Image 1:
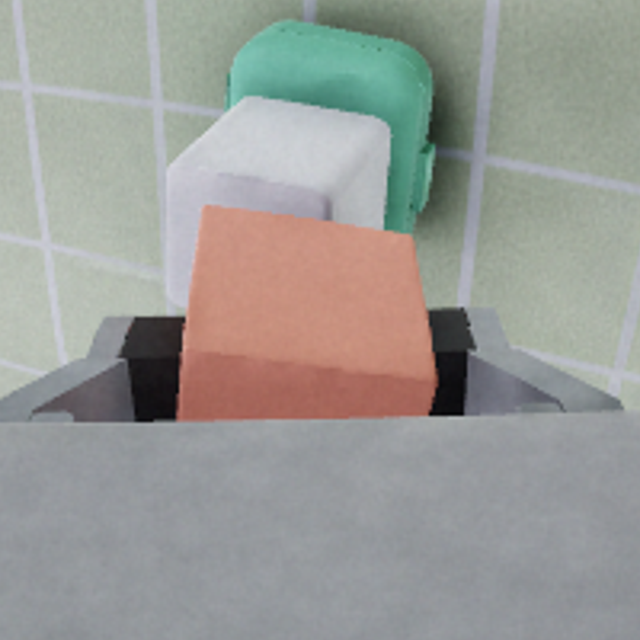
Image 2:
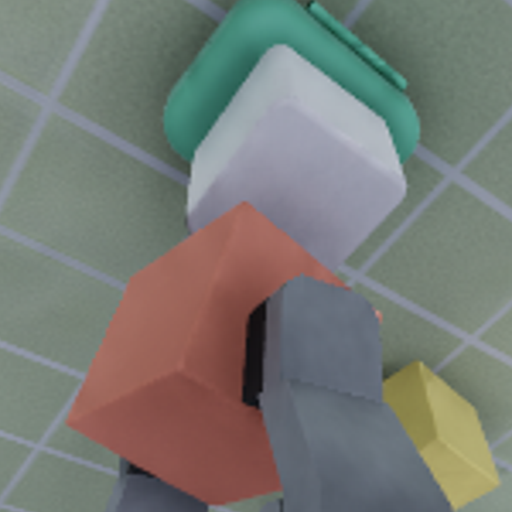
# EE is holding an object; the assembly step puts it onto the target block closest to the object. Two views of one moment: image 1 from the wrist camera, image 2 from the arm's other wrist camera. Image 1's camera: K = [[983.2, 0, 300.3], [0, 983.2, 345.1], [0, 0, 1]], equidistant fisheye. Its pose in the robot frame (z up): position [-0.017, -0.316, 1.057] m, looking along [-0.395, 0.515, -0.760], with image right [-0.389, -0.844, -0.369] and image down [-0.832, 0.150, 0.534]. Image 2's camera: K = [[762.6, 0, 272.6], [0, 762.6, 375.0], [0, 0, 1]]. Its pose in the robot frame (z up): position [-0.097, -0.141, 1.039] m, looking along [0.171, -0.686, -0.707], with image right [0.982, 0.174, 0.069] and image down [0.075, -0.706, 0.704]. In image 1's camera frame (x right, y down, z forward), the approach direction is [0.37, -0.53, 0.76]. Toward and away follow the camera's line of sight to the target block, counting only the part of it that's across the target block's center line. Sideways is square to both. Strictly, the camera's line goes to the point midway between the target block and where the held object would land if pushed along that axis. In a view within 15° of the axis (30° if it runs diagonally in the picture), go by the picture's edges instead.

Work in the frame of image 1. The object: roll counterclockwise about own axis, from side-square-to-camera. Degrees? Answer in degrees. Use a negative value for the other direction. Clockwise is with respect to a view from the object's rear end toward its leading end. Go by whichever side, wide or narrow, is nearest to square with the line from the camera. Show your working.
Across its leading end, its midline runs from [193, 290] to [393, 314]
Square to the camera, that would run from [193, 298] to [395, 306]
So it's rolled about 6° clockwise
Answer: -6
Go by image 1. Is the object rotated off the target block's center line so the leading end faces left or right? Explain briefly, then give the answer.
Leading end at [294, 302]
20 mm back along its center line: [291, 383]
If it were straight, that would be at [246, 367]
The difference has a component of 45.6 px right
At about 6.46 px/mm, that's 45.6 / 6.46 = 7.1 mm
Its rear end leans asin(7.1 / 20) = 21° that way, so its leading end points left
Answer: left
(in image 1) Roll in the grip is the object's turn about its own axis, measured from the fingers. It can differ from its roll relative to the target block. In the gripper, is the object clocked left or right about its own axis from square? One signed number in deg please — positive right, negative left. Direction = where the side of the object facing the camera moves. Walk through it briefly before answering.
Across its leading end, its midline runs from [193, 290] to [393, 314]
Square in the fingers, that would run from [193, 304] to [396, 300]
So it's rolled about 10° right
Answer: 10
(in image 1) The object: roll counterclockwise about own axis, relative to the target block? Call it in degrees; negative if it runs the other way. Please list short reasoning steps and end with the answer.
Across its leading end, its midline runs from [193, 290] to [393, 314]
Matched to the target block, that would run from [193, 300] to [395, 304]
So it's rolled about 8° clockwise
Answer: -8
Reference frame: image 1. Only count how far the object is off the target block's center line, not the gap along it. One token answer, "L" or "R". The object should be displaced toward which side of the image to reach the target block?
L
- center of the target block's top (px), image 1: [242, 253]
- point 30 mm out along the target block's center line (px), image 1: [164, 340]
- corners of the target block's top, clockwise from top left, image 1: [158, 157], [332, 192], [324, 347], [166, 307]
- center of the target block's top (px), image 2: [297, 208]
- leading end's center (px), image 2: [254, 294]
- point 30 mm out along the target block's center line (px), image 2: [314, 310]
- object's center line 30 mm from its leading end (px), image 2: [212, 431]
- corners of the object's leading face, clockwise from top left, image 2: [130, 272], [245, 198], [384, 316], [262, 365]
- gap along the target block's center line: 10.8 mm
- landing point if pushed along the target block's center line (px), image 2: [252, 260]
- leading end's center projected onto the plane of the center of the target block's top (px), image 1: [317, 272]
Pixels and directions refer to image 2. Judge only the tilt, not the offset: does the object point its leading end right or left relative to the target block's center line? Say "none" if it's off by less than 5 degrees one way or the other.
right
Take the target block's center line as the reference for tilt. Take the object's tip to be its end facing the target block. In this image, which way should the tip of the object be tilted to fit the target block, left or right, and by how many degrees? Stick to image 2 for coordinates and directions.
Left, 18 degrees
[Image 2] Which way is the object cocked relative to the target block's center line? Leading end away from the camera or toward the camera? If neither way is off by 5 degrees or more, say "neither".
toward
